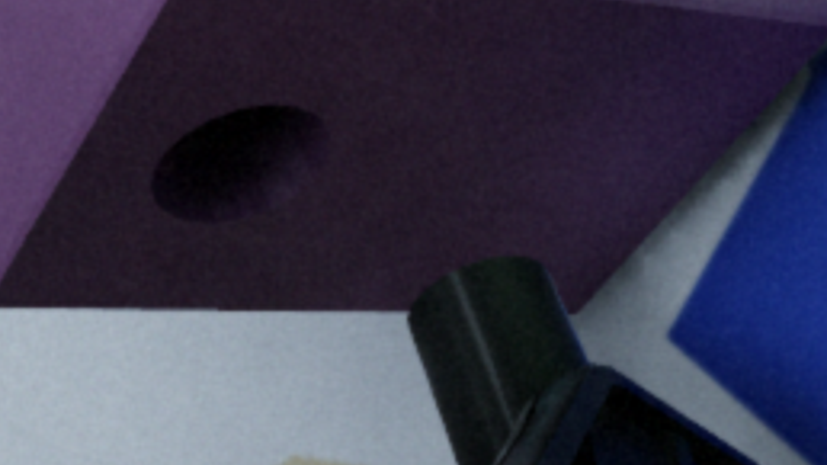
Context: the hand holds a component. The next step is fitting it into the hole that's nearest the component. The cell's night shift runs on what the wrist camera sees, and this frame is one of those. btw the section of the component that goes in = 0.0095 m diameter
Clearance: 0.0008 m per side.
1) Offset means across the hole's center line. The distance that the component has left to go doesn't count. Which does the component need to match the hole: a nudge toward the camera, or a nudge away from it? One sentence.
It needs a nudge toward the camera.
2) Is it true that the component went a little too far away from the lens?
Yes
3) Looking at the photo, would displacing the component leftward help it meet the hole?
Yes
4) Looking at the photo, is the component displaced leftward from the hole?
No
